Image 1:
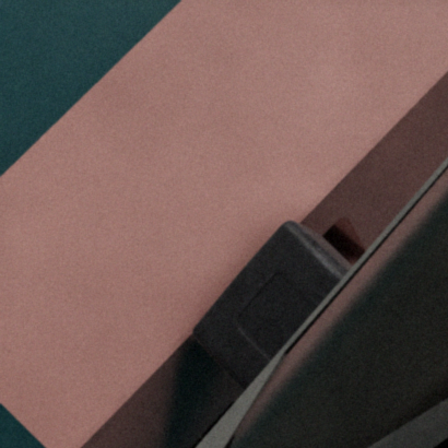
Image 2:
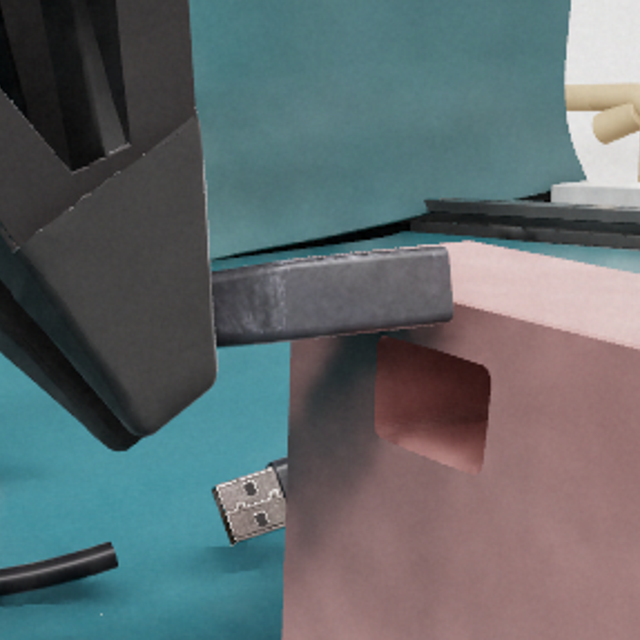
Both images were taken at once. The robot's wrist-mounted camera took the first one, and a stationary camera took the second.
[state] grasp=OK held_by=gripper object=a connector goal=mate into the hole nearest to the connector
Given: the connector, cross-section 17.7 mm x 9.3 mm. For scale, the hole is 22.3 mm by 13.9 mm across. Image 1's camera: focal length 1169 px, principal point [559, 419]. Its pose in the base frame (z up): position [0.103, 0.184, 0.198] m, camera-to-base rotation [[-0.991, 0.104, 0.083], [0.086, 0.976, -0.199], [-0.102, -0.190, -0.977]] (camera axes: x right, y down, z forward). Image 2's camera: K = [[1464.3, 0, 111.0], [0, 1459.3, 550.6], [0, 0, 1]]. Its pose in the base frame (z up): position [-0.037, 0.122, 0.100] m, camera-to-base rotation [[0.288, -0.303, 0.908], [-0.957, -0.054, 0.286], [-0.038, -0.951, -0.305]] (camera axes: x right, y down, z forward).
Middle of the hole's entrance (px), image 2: [428, 403]
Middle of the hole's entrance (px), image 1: [297, 297]
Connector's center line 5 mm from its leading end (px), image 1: [283, 309]
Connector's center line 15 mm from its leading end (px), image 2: [306, 300]
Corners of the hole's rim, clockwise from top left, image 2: [377, 332], [492, 366], [483, 480], [372, 435]
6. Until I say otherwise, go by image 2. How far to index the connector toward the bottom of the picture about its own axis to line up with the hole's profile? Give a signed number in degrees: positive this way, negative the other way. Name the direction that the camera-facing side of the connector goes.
+14
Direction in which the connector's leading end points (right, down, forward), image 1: [-0.70, -0.68, 0.21]
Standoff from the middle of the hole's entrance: 1.4 mm
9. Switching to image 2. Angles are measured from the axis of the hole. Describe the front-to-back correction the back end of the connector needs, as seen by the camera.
Leaning toward the camera
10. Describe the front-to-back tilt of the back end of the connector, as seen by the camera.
Leaning away from the camera
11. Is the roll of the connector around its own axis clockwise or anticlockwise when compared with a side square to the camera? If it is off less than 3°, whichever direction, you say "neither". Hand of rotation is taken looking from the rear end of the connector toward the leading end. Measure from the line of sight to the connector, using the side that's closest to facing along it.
neither
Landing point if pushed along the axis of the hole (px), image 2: [422, 288]
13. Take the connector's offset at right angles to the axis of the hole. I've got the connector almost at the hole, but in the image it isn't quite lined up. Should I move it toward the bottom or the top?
bottom
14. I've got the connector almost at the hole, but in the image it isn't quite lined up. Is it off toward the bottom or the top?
top
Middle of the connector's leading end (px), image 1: [254, 280]
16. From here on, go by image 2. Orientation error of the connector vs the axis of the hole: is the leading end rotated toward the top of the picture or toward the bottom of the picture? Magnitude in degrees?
1° down
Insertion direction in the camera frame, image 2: [0.89, -0.17, 0.42]
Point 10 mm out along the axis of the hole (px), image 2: [362, 413]
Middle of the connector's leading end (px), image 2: [413, 289]
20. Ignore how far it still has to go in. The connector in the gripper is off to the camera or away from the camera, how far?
To the camera, 1.3 mm.
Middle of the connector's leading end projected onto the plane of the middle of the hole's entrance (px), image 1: [246, 273]
